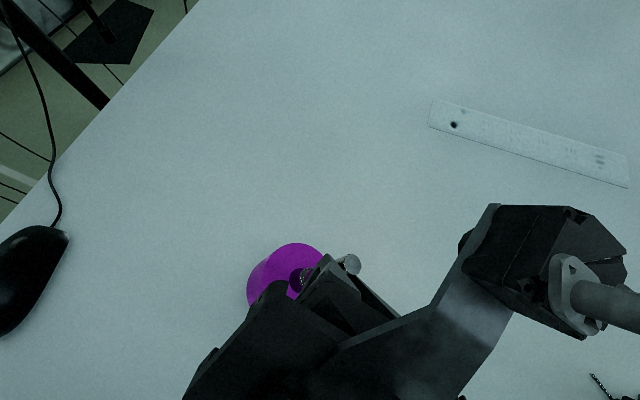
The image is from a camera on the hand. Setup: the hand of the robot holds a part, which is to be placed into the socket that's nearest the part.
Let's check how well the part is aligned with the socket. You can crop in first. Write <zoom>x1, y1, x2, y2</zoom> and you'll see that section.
<zoom>260, 230, 360, 330</zoom>
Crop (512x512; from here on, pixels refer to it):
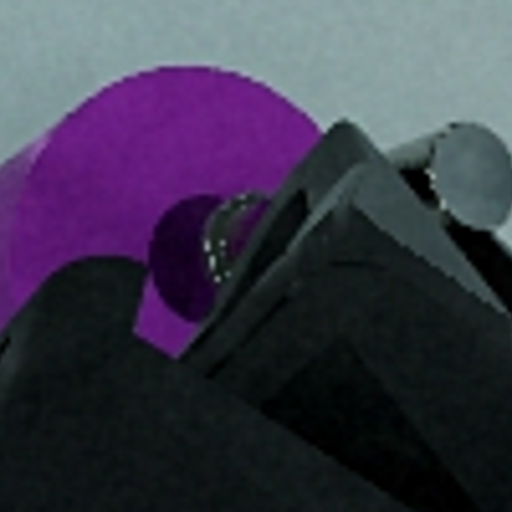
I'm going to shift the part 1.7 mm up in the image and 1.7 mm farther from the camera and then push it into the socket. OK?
Yes. It's already straight, so go ahead.
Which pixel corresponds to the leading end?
(252, 252)
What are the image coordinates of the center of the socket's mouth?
(207, 258)
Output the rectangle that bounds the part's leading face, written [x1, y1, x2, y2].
[199, 193, 303, 314]
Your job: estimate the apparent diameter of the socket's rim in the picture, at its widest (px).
131
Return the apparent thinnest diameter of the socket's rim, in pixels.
114
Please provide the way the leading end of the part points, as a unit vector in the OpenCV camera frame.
[-0.47, 0.40, 0.79]
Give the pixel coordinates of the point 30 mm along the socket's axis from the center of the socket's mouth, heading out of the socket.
(284, 228)
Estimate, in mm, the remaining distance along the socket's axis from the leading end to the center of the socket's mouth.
20.3 mm
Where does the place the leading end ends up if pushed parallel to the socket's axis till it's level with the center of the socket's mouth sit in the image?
(202, 271)
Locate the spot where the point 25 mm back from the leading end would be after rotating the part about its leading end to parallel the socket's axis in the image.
(325, 225)
